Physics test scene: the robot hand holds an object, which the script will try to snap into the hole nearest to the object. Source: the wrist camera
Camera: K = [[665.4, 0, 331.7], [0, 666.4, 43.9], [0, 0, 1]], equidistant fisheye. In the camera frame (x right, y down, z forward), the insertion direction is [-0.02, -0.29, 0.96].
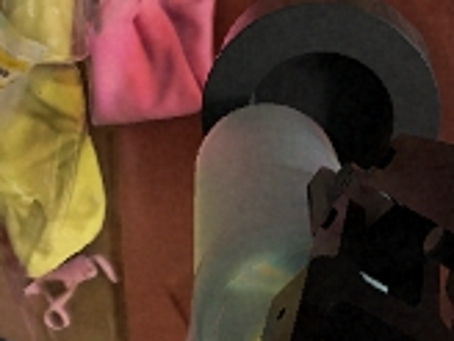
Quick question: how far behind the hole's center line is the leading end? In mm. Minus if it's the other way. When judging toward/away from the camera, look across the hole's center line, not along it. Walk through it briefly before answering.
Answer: Leading end at (265, 166), hole at (321, 121)
Gap along the axis ≈ 12.5 mm
Pushed straight in, it lands at (267, 152)
Its miss has a component of 35.0 px away from the viewer
Scale that way ≈ 2.27 px/mm
Offset = 35.0 / 2.27 = 15.4 mm
Answer: +15.4

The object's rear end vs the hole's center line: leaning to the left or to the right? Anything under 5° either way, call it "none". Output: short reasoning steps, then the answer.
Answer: Leading end at (265, 166)
50 mm back along its center line: (277, 225)
If it were straight, that would be at (254, 236)
The difference has a component of 22.3 px to the right
At about 3.14 px/mm, that's 22.3 / 3.14 = 7.1 mm
Its rear end leans asin(7.1 / 50) = 8° that way, so its leading end points to the left
Answer: right

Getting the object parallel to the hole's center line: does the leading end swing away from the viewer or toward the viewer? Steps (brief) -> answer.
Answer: Leading end at (265, 166)
50 mm back along its center line: (277, 225)
If it were straight, that would be at (254, 236)
The difference has a component of 11.5 px toward the viewer
At about 2.61 px/mm, that's 11.5 / 2.61 = 4.4 mm
Its rear end leans asin(4.4 / 50) = 5° that way, so its leading end points away from the viewer
Answer: toward
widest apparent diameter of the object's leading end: 133 px
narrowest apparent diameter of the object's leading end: 122 px
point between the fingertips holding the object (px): (286, 277)
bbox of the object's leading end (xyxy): [198, 102, 330, 225]
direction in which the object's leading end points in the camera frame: [-0.17, -0.21, 0.96]
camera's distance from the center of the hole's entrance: 26.4 cm
